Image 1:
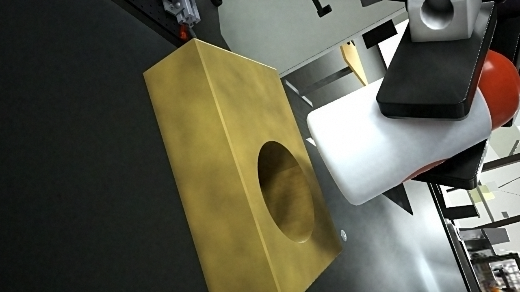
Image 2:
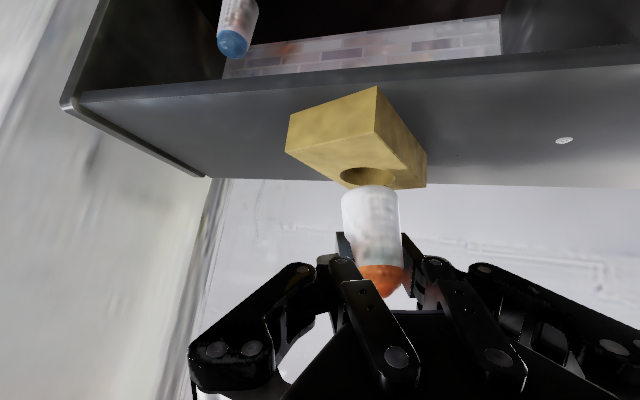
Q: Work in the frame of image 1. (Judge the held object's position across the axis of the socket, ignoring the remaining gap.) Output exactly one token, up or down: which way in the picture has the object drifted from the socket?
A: up
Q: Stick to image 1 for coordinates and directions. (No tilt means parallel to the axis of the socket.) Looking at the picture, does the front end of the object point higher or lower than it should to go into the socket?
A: lower
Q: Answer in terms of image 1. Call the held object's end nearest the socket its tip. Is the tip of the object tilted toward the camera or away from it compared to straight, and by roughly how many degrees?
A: Toward the camera, 13°
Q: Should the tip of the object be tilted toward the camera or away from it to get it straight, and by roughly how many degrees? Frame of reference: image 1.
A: Away from the camera, 13°
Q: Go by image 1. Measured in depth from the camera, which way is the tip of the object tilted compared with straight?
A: Toward the camera
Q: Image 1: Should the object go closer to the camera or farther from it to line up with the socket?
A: Closer
